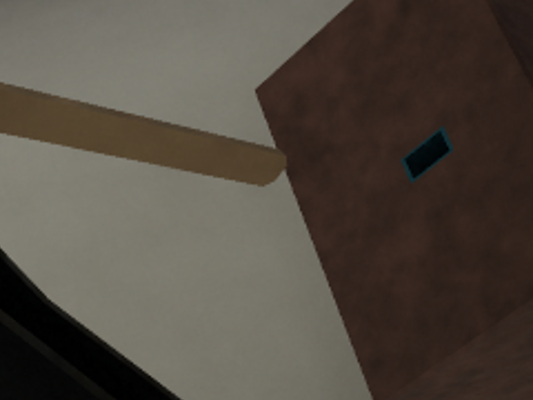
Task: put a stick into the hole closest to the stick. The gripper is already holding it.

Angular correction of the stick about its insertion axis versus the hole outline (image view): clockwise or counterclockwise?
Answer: clockwise

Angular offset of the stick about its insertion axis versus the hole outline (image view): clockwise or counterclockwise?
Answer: counterclockwise

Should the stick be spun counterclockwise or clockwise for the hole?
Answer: Clockwise

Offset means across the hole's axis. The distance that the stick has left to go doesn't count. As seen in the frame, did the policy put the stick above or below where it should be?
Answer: Below

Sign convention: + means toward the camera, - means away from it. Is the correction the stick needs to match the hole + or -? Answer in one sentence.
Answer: The correction is +.

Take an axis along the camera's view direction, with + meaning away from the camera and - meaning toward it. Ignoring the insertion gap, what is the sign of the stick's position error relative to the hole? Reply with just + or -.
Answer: +

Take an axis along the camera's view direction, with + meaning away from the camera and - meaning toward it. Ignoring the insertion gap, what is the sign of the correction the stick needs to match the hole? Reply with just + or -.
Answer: -

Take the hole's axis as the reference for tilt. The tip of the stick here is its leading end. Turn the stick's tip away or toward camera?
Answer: toward
